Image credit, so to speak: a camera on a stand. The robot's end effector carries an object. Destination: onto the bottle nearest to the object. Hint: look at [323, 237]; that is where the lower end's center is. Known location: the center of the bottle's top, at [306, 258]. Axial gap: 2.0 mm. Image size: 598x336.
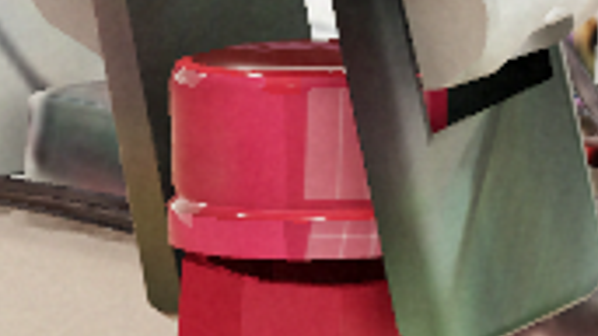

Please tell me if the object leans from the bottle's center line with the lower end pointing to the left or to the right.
right

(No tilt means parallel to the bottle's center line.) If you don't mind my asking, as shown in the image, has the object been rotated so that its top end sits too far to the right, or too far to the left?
Its top end sits 5.1° too far to the left.

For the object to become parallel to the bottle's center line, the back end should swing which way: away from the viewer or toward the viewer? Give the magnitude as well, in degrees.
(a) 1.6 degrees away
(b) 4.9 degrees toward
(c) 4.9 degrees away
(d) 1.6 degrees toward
b

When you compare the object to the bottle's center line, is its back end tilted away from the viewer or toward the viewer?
away

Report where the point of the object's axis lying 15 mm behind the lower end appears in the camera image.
[320, 79]

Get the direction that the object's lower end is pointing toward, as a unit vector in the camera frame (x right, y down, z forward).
[0.03, 0.99, 0.13]

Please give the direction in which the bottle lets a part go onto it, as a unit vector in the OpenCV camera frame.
[-0.05, 0.97, 0.22]

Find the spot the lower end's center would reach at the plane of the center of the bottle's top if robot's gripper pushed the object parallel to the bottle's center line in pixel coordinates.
[322, 258]

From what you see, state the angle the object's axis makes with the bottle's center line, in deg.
7.0 degrees
